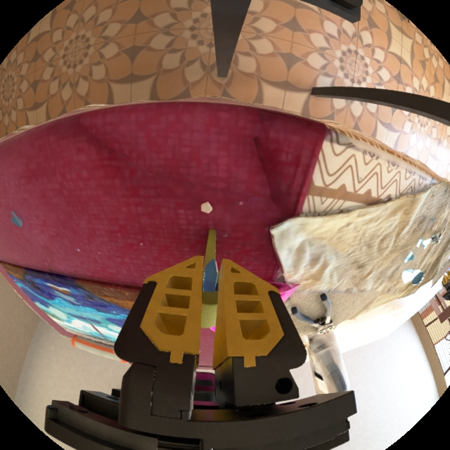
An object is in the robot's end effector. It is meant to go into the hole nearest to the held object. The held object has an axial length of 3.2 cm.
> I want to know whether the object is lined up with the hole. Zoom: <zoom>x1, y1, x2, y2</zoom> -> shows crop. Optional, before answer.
<zoom>150, 250, 250, 350</zoom>
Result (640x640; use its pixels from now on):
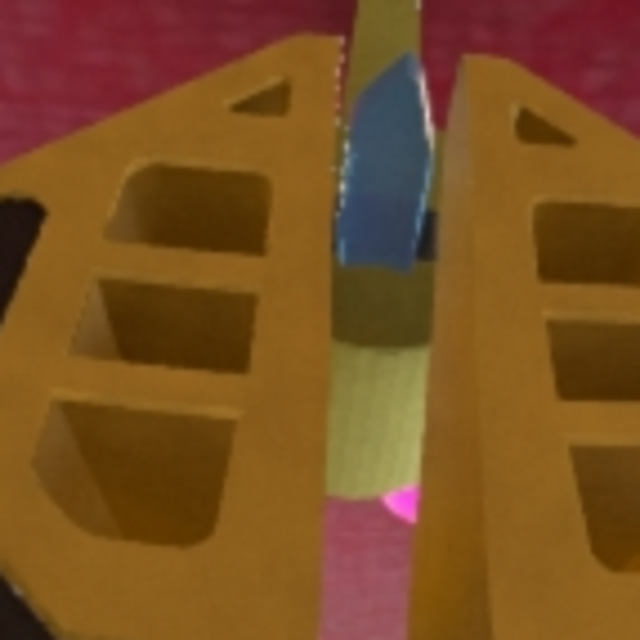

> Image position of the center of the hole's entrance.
(378, 223)

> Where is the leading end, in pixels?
(375, 258)

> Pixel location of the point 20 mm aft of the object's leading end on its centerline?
(390, 146)

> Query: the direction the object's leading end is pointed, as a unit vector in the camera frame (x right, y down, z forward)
[-0.13, 0.78, 0.61]

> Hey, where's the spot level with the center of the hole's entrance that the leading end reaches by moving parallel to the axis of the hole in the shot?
(370, 290)

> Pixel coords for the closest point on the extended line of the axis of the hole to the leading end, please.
(383, 190)

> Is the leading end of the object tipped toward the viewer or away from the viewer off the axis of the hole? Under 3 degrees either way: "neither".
neither

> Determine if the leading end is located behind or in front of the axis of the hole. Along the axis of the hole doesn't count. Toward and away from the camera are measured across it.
in front

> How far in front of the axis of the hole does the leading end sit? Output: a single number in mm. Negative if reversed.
9
